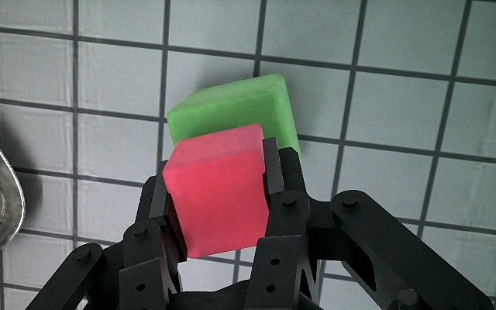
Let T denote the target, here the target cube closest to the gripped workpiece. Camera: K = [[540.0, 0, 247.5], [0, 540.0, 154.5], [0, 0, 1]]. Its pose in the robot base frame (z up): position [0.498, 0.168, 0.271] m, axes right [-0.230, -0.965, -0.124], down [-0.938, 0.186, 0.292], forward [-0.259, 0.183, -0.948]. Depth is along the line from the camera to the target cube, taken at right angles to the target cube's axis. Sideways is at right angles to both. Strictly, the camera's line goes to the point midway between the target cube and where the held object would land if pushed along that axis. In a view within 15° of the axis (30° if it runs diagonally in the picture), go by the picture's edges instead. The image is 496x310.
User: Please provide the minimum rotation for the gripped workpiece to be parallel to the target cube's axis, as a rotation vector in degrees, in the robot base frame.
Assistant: [-5, 3, 0]

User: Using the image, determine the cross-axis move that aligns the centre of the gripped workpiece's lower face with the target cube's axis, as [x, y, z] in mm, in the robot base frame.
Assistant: [4.0, -0.8, 0.0]

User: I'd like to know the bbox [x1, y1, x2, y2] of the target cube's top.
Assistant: [165, 91, 297, 213]

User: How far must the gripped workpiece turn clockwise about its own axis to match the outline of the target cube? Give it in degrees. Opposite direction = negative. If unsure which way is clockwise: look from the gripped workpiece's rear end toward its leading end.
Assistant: 0

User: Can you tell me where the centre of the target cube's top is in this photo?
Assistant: [231, 155]

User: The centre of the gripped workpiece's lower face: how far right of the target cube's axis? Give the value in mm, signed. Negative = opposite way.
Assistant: 2

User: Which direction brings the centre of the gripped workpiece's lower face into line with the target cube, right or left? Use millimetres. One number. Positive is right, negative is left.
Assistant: -2

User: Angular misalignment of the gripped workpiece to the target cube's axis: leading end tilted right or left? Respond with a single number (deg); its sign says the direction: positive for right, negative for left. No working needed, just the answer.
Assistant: -6

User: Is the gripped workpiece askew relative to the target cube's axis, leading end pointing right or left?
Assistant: left

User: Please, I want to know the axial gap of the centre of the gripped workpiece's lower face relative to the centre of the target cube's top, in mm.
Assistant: 10

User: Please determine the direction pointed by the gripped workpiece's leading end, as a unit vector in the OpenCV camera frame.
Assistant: [0.03, -0.32, 0.95]

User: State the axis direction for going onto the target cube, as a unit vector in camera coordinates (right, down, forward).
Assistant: [0.12, -0.29, 0.95]

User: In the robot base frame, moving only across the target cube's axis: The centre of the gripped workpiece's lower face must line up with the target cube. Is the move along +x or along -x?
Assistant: +x

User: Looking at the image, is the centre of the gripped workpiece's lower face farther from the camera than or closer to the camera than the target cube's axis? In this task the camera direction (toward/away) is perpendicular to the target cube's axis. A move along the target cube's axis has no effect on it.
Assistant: farther

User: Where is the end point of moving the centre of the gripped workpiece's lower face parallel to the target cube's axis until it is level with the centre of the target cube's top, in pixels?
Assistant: [232, 164]

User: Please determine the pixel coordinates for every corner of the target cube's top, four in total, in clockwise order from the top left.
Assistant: [165, 114], [273, 91], [297, 195], [193, 213]

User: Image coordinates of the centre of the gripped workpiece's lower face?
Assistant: [228, 171]

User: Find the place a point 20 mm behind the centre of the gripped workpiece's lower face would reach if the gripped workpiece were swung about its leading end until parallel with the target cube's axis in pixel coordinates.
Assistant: [220, 188]
